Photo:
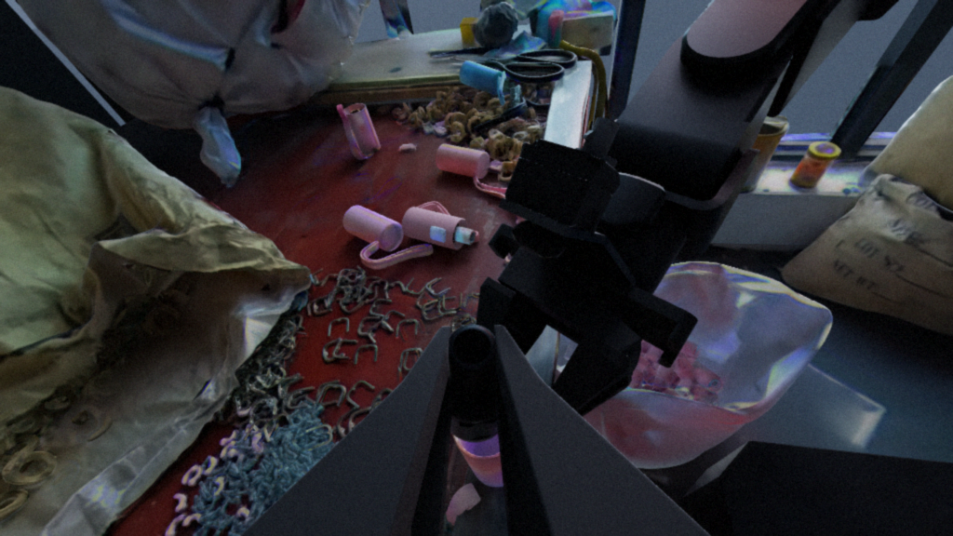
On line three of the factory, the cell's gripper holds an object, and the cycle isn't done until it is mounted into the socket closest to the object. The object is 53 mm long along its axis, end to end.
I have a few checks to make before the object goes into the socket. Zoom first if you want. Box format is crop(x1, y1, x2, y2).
crop(350, 260, 570, 480)
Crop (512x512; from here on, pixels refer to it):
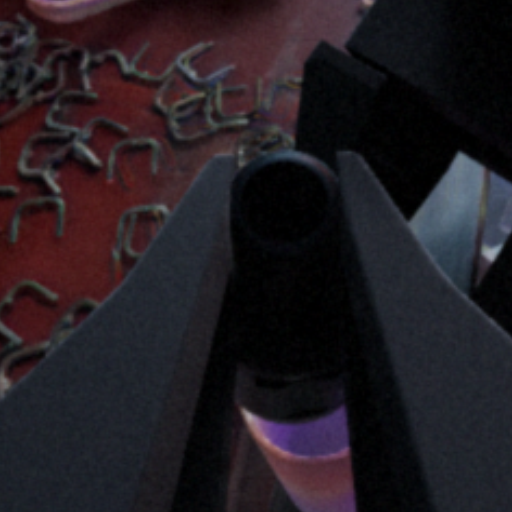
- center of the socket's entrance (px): (314, 379)
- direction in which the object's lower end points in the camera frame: [0.01, 0.61, 0.79]
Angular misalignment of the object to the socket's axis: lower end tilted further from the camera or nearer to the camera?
further
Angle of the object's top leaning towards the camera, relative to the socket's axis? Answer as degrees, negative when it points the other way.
6
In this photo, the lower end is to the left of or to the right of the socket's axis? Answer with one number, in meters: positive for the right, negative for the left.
-0.0013
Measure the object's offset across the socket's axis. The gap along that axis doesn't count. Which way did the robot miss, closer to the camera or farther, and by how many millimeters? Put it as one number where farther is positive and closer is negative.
-2.0 mm
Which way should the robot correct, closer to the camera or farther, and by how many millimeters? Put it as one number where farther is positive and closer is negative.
+2.0 mm
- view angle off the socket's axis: 19 deg
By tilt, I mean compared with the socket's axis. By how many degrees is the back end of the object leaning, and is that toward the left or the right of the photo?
5°, toward the right.
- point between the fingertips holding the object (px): (286, 188)
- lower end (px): (291, 337)
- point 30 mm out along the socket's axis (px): (293, 320)
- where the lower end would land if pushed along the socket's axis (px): (312, 391)
